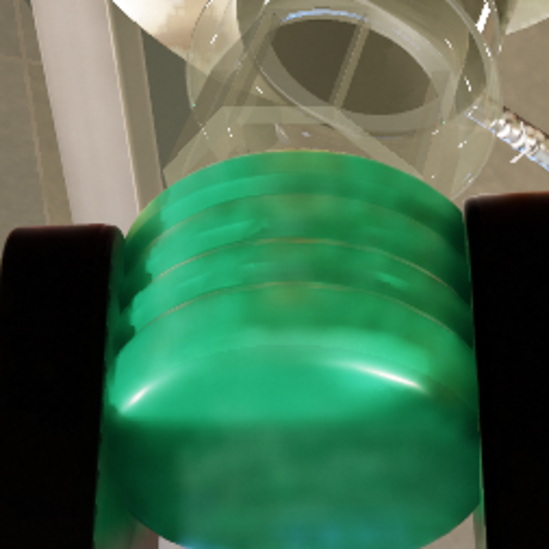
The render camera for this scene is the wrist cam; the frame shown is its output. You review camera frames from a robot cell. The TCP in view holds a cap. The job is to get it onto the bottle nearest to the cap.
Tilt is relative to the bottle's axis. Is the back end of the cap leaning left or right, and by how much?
Right, 12°

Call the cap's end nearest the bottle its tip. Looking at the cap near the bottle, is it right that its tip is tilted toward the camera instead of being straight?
Yes

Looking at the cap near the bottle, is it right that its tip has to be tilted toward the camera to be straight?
No

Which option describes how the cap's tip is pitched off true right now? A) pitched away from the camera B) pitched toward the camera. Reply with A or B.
B

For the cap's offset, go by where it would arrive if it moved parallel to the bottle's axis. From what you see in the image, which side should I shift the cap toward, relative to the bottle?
The left

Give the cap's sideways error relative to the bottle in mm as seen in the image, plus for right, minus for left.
+1.9 mm
